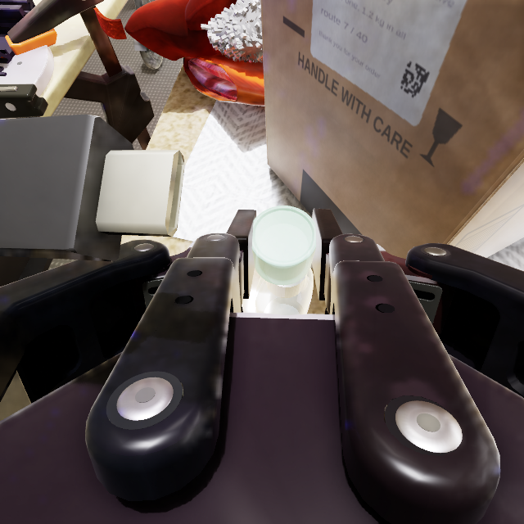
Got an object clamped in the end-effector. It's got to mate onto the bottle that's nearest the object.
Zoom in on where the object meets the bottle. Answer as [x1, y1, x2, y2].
[240, 200, 350, 310]
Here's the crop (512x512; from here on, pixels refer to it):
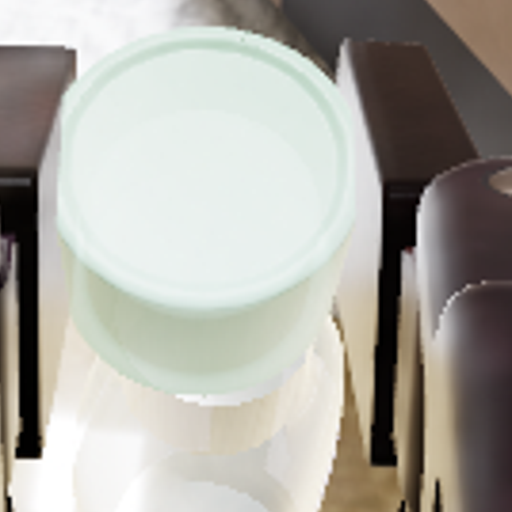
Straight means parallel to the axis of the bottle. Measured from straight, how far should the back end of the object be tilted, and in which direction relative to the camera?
4°, away from the camera
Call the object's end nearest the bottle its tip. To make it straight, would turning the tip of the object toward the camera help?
Yes
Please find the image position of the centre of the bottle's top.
(216, 312)
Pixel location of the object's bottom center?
(197, 269)
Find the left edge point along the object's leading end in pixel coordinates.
(61, 261)
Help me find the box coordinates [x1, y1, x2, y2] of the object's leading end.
[60, 150, 335, 398]
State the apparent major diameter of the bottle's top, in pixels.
206 px
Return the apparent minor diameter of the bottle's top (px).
181 px
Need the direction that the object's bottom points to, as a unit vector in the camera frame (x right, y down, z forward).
[0.04, 0.40, 0.92]
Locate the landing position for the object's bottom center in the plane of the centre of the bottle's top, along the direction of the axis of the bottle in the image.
(195, 309)
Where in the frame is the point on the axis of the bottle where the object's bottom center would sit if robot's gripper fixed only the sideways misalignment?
(219, 273)
